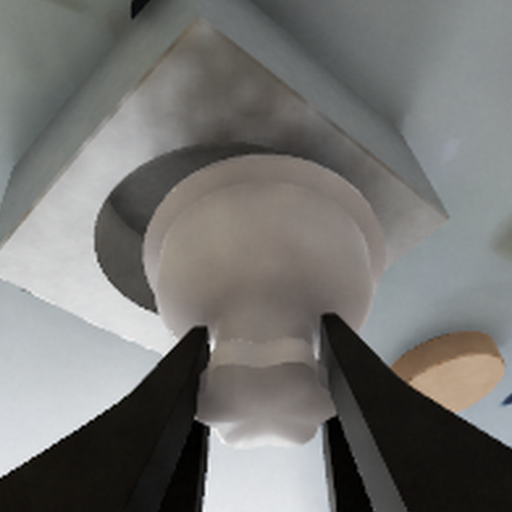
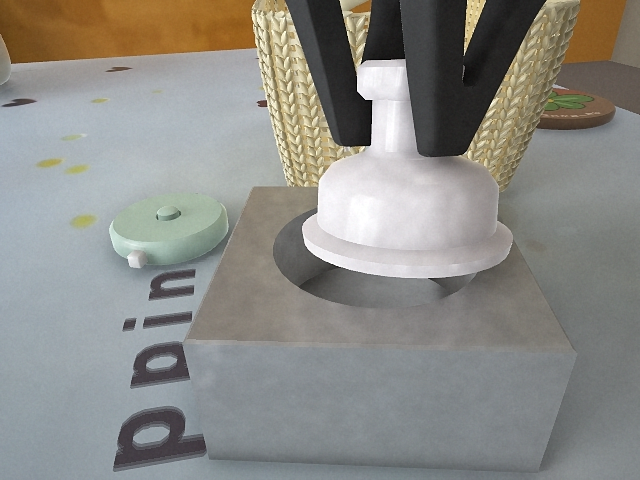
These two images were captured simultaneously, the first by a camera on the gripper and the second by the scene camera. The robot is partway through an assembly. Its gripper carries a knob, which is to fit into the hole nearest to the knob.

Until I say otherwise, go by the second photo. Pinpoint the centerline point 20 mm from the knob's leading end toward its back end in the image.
(407, 161)
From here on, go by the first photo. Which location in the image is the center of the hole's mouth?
(219, 245)
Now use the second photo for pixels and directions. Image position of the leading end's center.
(403, 237)
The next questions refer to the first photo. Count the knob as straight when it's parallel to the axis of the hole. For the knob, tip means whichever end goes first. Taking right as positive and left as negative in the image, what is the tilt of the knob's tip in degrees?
7.2°
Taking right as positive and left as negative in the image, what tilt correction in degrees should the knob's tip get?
-7.2°
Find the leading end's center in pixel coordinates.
(264, 257)
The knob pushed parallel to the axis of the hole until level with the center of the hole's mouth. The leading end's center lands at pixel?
(260, 239)
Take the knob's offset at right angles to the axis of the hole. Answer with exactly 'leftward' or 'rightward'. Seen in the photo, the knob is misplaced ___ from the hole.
rightward
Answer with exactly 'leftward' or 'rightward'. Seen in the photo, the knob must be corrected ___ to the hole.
leftward
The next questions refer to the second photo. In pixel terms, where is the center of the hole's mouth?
(374, 243)
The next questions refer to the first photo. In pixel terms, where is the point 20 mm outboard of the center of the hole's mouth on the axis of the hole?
(228, 313)
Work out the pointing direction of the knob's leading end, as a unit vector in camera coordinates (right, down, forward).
[0.01, -0.41, 0.91]
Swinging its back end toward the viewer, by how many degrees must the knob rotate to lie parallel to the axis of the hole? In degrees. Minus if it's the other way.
-8.8
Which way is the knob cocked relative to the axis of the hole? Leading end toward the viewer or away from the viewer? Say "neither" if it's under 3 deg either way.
Away
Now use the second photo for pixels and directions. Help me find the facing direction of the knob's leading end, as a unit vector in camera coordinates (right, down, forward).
[0.01, 0.94, 0.33]
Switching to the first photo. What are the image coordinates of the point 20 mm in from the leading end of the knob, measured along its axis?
(264, 320)
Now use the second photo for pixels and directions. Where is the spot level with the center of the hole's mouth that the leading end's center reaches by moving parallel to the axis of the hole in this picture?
(402, 256)
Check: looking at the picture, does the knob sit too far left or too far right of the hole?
Too far right
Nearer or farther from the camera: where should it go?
farther
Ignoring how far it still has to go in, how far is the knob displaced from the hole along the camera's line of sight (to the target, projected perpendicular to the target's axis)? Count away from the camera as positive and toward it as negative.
-5.8 mm
